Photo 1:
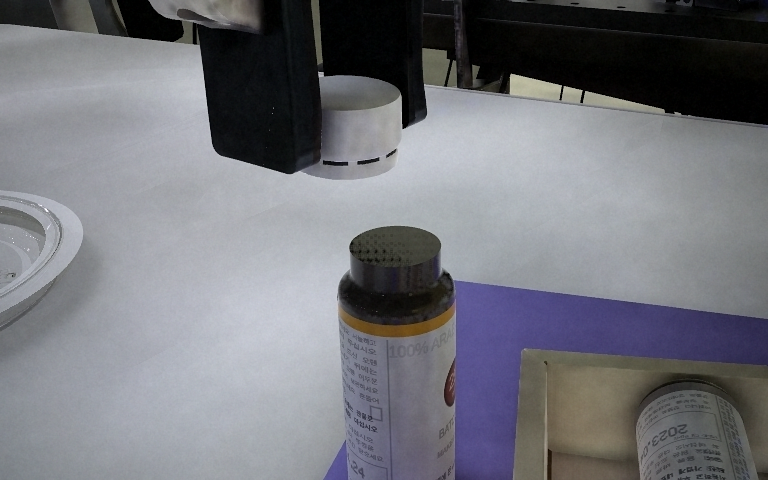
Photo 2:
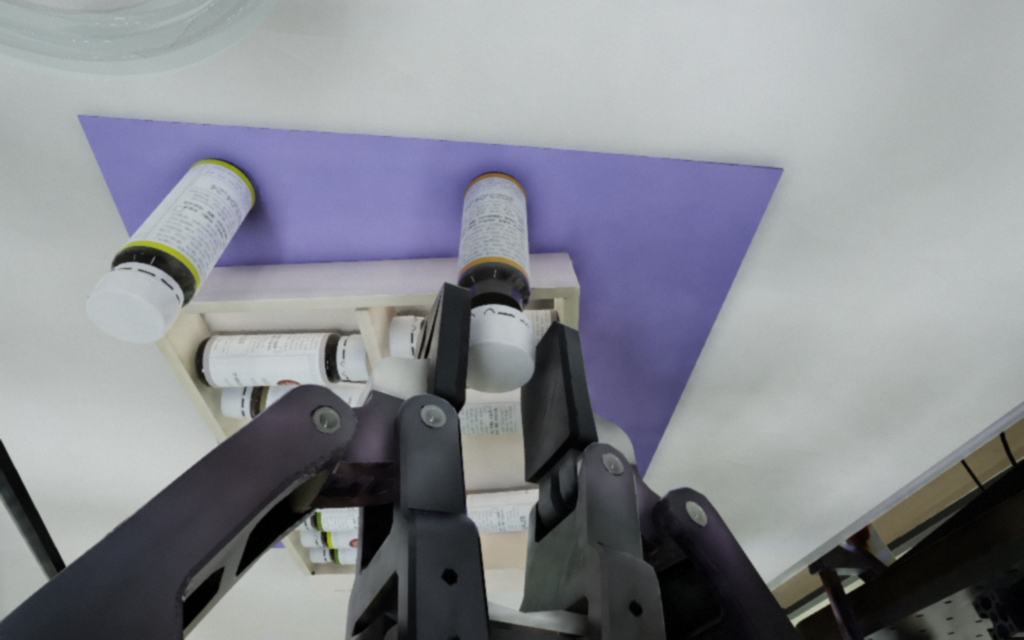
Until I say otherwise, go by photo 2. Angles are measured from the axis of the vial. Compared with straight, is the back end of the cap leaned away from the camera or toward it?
Away from the camera
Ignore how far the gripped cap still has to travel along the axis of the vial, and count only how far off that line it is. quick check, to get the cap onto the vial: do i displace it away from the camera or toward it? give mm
away from the camera, 9.7 mm
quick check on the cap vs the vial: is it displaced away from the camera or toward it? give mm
toward the camera, 9.7 mm
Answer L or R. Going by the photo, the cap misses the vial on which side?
R
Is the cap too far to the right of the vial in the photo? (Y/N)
Y
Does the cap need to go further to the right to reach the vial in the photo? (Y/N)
N
